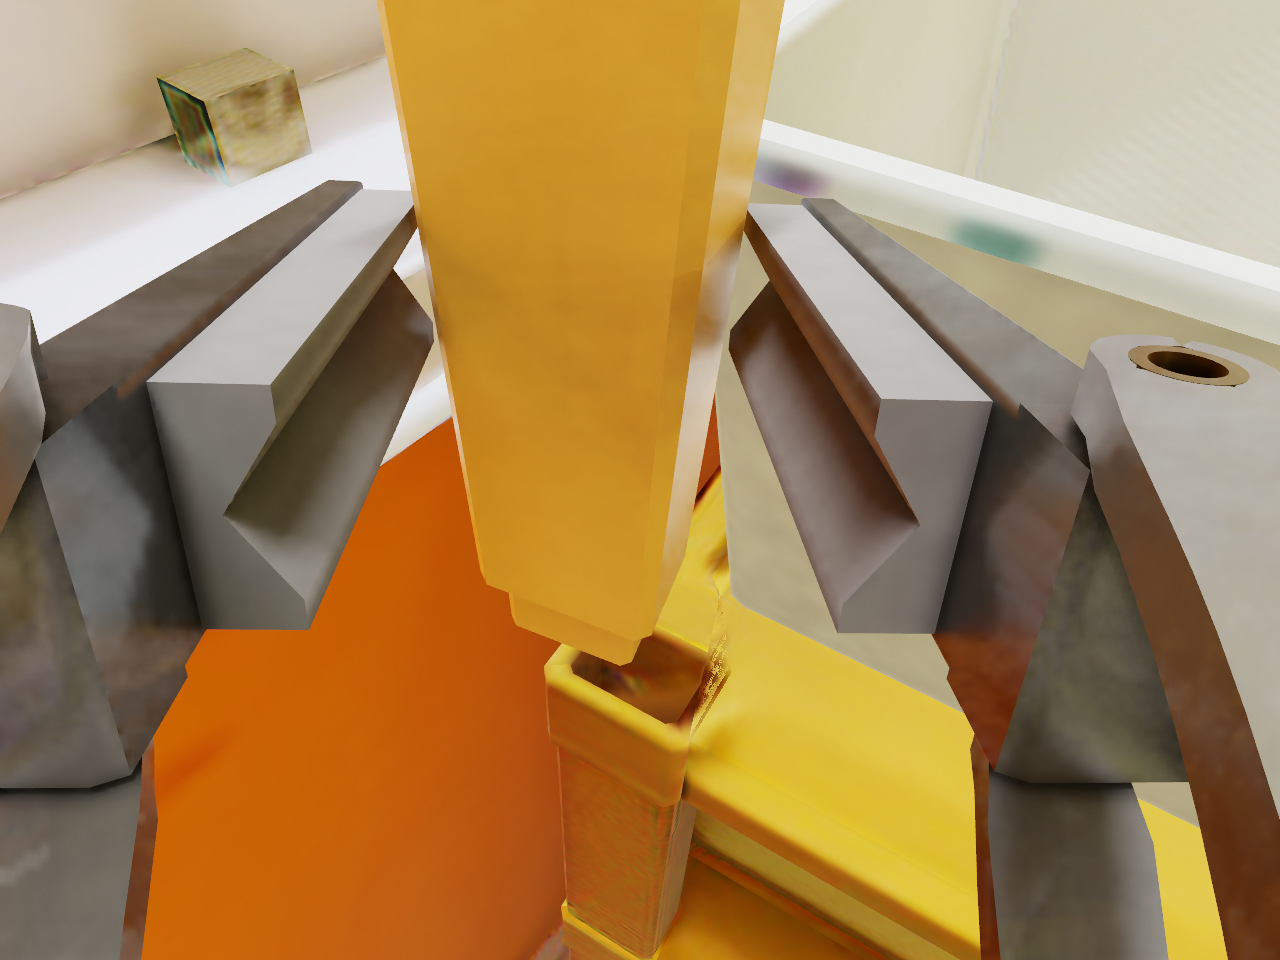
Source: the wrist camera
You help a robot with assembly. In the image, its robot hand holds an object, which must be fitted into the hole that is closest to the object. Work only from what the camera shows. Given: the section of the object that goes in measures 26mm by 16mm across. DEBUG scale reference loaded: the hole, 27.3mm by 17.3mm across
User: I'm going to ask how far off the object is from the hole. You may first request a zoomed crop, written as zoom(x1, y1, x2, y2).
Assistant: zoom(230, 190, 1000, 960)
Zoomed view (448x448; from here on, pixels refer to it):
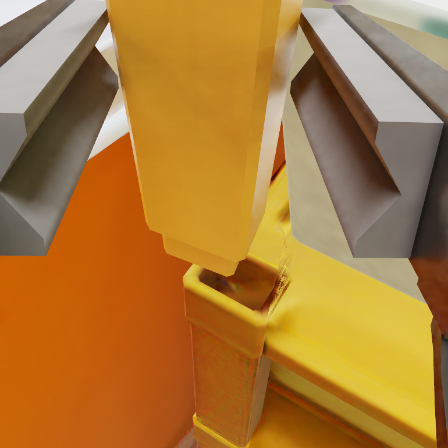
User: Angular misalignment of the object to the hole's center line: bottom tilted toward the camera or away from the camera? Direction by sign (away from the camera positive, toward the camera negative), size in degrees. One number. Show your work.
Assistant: If it were straight, the object would be seen about 35° from end-on
It's seen about 27° from end-on
Its rear end leans 35 - 27 = 8° toward the camera, so its bottom points away from the camera
So: 8
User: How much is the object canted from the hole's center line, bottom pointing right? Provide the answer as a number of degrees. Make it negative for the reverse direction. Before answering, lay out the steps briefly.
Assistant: Bottom at x=205, y=245
50 mm back along its center line: x=206, y=160
If it were straight, that would be at x=205, y=141
The difference has a component of 1.9 px right
At about 3.63 px/mm, that's 1.9 / 3.63 = 0.5 mm
Its rear end leans asin(0.5 / 50) = 1° that way, so its bottom points left
So: -1
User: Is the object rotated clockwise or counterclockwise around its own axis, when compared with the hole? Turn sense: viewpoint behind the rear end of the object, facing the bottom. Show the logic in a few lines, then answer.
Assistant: Across its bottom, its midline runs from x=172, y=232 to x=240, y=258
Matched to the hole, that would run from x=175, y=227 to x=237, y=263
So it's rolled about 9° counterclockwise
So: Counterclockwise
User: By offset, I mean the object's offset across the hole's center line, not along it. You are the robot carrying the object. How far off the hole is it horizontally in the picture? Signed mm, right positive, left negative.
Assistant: -12.0 mm
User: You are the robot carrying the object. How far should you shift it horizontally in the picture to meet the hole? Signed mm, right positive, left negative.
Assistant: +12.0 mm
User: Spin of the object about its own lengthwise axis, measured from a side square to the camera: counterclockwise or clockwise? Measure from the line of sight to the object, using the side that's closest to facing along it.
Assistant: Clockwise
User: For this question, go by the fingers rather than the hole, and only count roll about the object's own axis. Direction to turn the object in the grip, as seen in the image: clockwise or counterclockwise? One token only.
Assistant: counterclockwise
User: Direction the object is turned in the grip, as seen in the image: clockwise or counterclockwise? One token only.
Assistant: clockwise
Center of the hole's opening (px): x=237, y=278
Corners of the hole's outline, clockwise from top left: x=219, y=247, x=279, y=278, x=257, y=313, x=194, y=279
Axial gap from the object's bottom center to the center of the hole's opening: 21.9 mm
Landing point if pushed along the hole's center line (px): x=205, y=279
